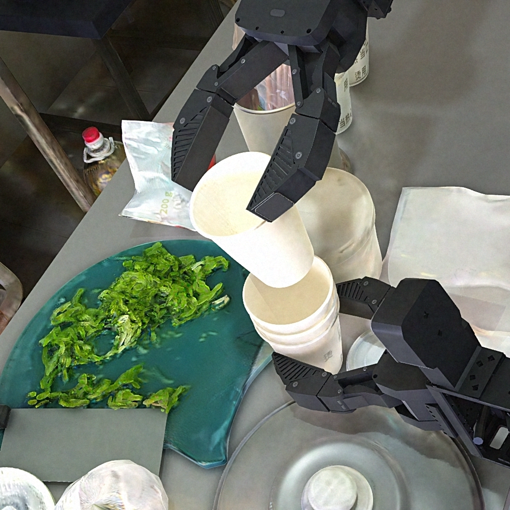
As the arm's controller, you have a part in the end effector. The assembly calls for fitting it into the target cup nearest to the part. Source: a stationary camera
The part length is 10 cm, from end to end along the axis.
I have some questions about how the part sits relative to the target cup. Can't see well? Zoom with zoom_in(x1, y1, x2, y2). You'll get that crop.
zoom_in(150, 100, 420, 370)
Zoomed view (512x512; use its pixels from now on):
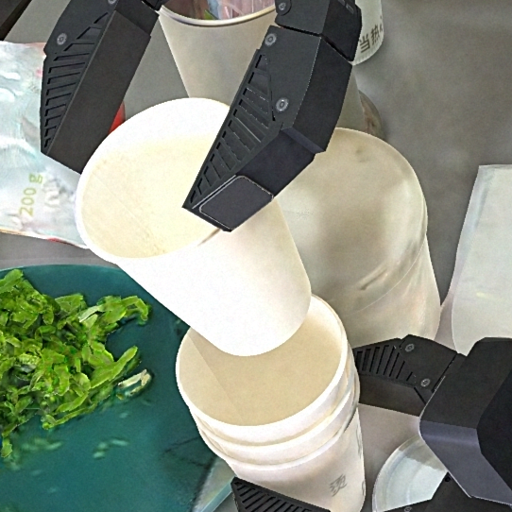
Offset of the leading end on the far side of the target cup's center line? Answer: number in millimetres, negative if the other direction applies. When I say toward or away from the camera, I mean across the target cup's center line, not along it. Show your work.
Leading end at [257, 305], target cup at [260, 354]
Gap along the axis ≈ 18.8 mm
Pushed straight in, it lands at [266, 328]
Its miss has a component of 21.1 px further from the camera
Scale that way ≈ 1.74 px/mm
Offset = 21.1 / 1.74 = 12.1 mm
So: 12.1
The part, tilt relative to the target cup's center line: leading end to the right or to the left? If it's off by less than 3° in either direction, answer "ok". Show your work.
Leading end at [257, 305]
50 mm back along its center line: [212, 245]
If it were straight, that would be at [228, 236]
The difference has a component of 18.0 px to the left
At about 2.38 px/mm, that's 18.0 / 2.38 = 7.6 mm
Its tail end leans asin(7.6 / 50) = 9° that way, so its leading end points to the right
So: right
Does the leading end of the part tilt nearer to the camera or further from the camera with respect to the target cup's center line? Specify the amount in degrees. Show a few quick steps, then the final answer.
If it were straight, the part would be seen about 39° from end-on
It's seen about 39° from end-on
Its tail end leans 39 - 39 = 0°
So: 0°
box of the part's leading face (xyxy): [203, 255, 311, 356]
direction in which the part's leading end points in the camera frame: [0.41, 0.51, 0.76]
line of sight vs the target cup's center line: 37°
